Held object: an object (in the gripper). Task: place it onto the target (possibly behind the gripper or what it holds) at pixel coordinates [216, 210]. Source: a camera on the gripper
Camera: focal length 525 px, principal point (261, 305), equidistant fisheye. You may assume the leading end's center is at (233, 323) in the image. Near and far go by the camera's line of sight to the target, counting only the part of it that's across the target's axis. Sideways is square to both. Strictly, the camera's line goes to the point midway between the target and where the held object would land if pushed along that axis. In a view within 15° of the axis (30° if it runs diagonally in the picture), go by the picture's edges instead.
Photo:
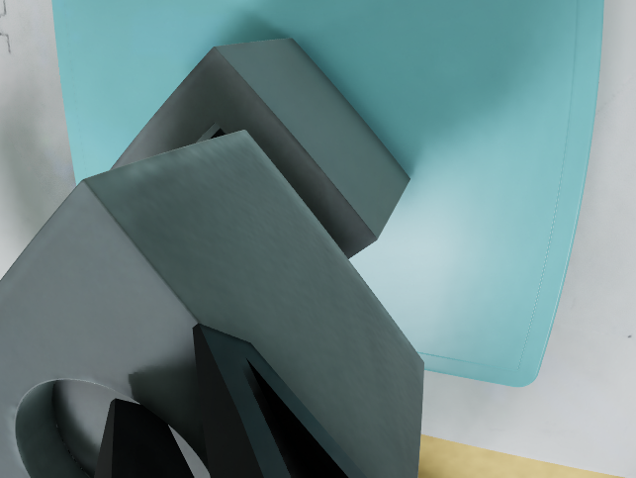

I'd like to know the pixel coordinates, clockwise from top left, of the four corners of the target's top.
(213, 44), (379, 240), (221, 344), (91, 192)
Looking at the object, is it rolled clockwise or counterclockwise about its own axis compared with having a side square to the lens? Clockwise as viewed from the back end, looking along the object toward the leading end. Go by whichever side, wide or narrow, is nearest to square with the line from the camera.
clockwise
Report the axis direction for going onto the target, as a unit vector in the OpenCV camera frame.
[0.40, -0.48, 0.78]
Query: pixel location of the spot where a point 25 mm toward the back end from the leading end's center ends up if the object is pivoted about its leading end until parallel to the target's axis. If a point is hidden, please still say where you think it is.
(196, 366)
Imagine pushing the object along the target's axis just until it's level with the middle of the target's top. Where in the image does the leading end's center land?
(277, 273)
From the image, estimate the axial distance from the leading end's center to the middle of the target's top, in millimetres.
39.0
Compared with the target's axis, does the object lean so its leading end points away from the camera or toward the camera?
away
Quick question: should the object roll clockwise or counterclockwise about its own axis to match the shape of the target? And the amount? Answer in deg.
1 degree counterclockwise
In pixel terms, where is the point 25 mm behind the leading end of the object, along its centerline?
(205, 360)
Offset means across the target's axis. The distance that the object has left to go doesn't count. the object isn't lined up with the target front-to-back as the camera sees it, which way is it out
forward, toward the camera
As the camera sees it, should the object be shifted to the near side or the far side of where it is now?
the far side
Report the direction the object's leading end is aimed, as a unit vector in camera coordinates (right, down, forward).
[0.29, -0.39, 0.87]
